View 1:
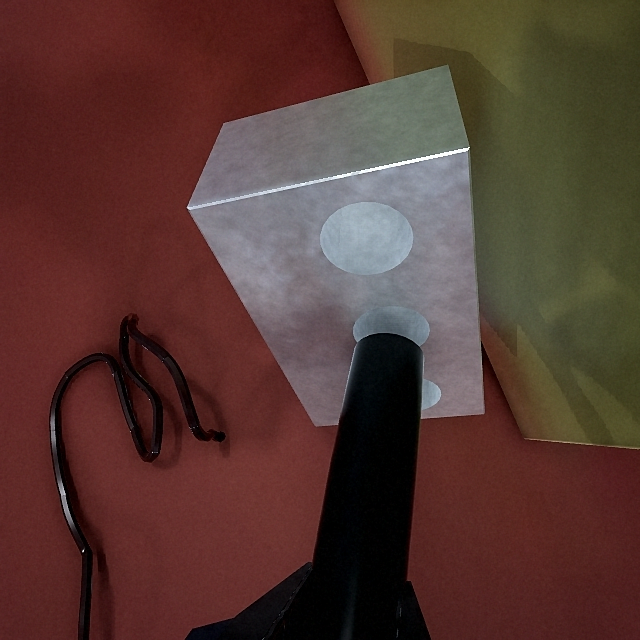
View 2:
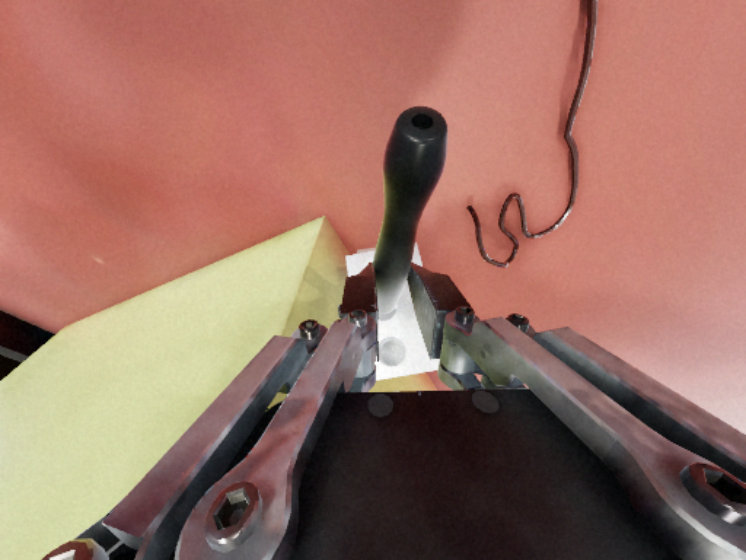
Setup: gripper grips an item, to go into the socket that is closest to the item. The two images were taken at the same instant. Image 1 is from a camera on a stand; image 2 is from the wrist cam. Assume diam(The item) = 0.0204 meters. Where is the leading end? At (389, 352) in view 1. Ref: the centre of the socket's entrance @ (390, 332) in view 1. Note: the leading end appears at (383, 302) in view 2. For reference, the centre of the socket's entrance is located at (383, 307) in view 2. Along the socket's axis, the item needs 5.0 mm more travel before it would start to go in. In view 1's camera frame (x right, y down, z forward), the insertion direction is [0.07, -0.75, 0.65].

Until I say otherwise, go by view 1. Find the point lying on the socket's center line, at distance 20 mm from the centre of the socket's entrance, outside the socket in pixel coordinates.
(392, 391)

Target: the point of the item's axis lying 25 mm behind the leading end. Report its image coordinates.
(378, 433)

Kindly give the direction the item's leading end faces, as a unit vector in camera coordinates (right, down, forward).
[0.20, -0.77, 0.60]

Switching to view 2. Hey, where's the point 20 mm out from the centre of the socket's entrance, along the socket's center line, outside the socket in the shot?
(381, 301)

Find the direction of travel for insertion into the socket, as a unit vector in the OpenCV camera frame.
[0.11, 0.32, 0.94]

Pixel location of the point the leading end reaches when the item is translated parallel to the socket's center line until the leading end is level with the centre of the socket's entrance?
(383, 303)

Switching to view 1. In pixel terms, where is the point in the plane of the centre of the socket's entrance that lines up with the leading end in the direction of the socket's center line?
(388, 338)

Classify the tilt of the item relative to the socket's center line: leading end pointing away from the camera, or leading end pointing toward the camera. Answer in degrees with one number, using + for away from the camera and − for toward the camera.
-2

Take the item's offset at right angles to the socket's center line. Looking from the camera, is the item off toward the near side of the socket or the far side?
Far side

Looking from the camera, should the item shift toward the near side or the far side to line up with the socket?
Near side

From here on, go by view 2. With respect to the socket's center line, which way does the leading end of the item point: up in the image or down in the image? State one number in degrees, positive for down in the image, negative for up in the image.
2

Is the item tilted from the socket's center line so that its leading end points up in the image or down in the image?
down
